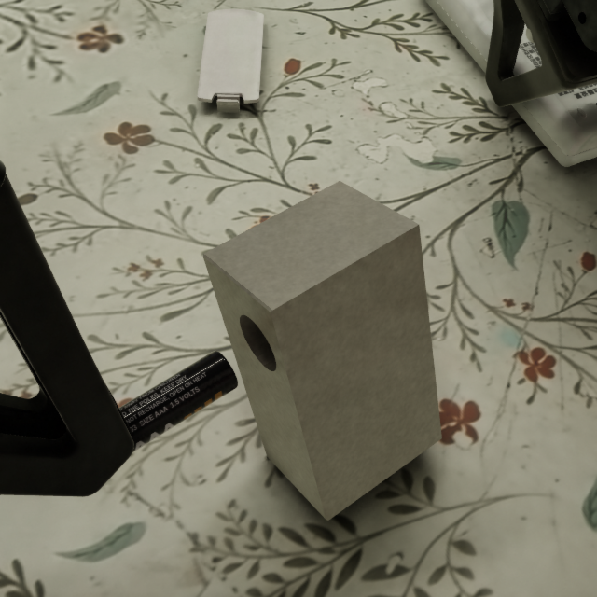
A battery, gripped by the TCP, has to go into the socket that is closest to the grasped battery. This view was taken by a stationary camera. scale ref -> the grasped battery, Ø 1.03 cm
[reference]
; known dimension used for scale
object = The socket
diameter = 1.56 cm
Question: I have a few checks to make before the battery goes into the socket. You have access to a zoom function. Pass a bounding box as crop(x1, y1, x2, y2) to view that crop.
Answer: crop(110, 260, 350, 500)
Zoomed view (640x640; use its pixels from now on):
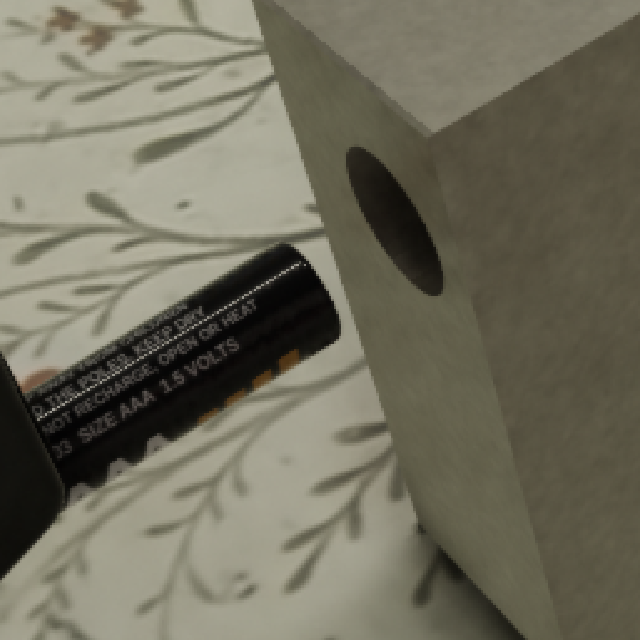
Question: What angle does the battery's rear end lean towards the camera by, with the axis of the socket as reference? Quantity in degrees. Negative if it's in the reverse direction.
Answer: 0
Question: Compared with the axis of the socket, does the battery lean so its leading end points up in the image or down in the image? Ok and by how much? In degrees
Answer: 0 degrees
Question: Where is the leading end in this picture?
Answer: (314, 286)
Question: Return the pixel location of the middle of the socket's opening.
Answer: (394, 221)
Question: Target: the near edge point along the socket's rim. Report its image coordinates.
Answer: (415, 208)
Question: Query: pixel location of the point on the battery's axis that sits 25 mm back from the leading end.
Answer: (69, 436)
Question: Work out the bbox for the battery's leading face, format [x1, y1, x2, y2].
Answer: [283, 236, 347, 336]
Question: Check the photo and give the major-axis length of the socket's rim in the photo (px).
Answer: 173 px
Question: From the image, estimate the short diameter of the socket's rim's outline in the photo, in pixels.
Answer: 49 px
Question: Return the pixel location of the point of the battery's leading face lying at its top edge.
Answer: (285, 237)
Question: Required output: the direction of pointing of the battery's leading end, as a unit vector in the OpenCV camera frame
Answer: [0.80, -0.48, 0.35]
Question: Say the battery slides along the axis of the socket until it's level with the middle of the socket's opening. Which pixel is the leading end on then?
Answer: (399, 235)
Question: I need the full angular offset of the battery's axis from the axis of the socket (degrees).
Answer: 1 degree
